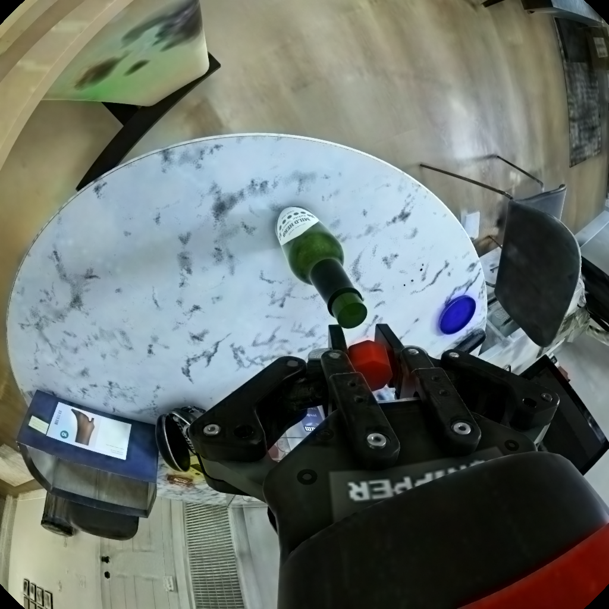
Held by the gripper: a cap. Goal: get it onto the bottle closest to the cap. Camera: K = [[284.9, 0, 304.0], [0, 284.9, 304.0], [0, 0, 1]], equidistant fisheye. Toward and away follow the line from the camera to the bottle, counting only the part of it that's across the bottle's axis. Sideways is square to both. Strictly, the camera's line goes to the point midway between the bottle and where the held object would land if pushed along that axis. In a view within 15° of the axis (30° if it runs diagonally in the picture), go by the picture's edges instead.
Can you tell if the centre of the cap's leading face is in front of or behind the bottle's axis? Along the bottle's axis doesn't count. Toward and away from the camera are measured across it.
in front
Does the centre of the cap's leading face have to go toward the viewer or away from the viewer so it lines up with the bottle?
away
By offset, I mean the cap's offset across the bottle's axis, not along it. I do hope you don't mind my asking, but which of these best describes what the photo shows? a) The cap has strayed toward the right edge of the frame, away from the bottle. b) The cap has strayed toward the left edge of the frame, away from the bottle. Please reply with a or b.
b
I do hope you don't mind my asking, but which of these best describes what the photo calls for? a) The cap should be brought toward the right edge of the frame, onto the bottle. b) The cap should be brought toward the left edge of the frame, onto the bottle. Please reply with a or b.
a
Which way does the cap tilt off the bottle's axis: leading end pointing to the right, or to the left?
right
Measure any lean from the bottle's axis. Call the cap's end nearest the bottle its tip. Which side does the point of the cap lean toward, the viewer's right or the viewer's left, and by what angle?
The viewer's right, 10°
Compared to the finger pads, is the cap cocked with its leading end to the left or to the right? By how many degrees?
0°
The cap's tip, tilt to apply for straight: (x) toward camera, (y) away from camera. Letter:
x
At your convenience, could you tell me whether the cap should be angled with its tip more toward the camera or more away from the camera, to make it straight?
Toward
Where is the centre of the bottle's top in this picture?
(352, 316)
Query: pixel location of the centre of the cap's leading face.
(365, 358)
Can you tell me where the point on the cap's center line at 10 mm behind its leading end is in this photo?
(368, 371)
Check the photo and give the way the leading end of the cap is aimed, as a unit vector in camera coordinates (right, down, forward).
[0.00, -0.53, 0.85]
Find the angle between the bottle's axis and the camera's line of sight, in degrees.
44
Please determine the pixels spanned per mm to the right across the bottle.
1.6
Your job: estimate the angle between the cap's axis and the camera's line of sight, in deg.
44
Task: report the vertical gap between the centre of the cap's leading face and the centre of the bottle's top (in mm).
37.1
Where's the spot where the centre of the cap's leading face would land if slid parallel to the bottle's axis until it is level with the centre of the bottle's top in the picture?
(341, 316)
